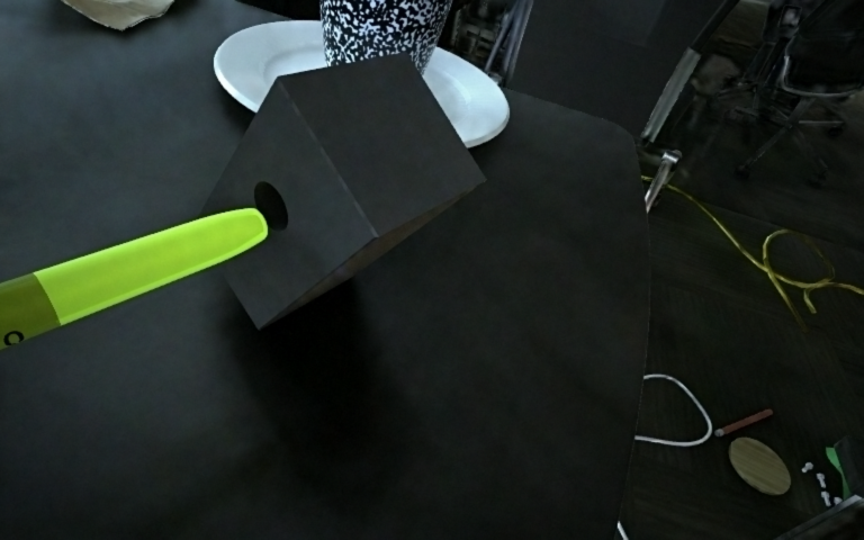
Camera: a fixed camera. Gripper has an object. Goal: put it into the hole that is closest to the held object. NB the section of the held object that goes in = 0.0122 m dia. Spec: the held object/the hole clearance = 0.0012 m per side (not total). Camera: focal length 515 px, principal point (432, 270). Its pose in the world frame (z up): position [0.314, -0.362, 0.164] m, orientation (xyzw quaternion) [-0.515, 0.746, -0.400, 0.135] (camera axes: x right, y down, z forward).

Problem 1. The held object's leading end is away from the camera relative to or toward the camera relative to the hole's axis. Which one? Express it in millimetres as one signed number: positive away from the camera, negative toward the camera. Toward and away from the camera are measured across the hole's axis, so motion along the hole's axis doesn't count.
2.3

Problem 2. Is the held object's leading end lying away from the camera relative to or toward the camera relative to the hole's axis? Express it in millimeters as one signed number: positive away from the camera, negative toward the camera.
2.3

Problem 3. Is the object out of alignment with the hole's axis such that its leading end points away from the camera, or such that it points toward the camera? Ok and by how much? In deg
Toward, 4°

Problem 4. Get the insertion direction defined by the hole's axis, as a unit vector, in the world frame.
[0.41, -0.91, 0.00]

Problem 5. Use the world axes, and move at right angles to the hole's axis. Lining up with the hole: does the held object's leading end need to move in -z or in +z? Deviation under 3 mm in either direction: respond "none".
+z

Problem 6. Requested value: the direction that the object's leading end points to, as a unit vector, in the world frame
[0.34, -0.94, 0.02]

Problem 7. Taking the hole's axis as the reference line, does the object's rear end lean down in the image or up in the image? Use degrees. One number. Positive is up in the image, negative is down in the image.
2

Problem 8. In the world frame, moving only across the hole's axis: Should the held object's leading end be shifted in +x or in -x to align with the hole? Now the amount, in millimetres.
+x, 0.3 mm

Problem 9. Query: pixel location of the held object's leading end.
(260, 222)

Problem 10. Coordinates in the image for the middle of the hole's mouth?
(270, 207)

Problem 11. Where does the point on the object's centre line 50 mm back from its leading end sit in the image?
(52, 297)

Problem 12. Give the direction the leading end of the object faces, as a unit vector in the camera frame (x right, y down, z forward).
[0.68, -0.38, 0.63]

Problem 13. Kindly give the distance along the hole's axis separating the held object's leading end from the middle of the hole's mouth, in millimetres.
3.7 mm

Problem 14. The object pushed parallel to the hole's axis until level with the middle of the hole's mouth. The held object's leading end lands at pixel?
(271, 218)

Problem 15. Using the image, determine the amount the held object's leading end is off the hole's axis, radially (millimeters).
3.7 mm
